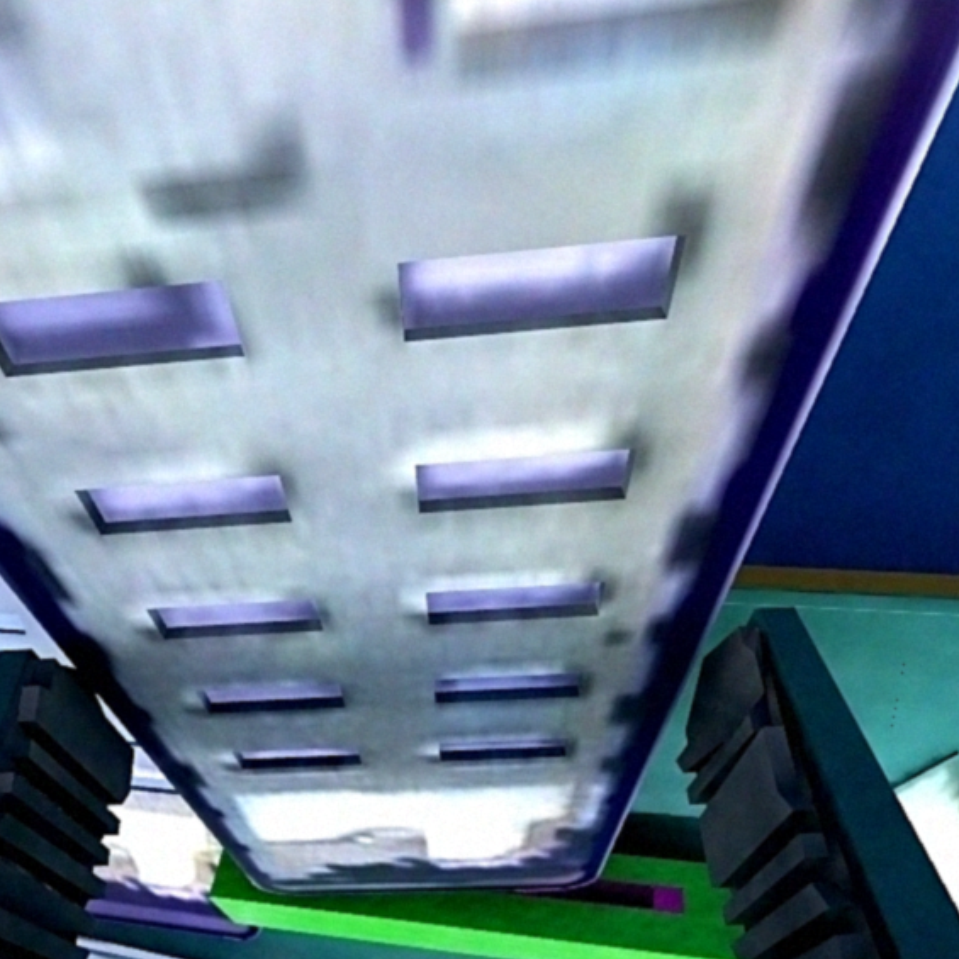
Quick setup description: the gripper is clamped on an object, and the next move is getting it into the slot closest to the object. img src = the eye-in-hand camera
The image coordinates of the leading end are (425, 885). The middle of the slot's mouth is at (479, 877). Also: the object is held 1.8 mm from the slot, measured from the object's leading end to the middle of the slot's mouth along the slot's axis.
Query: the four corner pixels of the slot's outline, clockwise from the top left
(320, 849), (652, 886), (654, 908), (315, 869)
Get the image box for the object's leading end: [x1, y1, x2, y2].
[283, 874, 572, 896]
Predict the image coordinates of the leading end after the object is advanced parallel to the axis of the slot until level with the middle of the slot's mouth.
(425, 888)
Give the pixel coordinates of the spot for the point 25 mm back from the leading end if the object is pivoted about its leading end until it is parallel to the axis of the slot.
(418, 847)
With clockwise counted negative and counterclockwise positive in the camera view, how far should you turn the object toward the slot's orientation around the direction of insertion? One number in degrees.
-8°
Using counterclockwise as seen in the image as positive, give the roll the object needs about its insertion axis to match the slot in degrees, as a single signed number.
-8
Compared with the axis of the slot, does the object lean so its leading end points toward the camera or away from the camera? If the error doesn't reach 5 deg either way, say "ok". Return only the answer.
ok
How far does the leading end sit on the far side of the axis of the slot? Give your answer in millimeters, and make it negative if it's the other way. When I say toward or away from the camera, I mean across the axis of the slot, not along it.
-1.6
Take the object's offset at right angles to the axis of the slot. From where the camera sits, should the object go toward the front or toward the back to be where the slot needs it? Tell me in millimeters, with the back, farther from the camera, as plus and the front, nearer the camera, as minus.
+1.6 mm
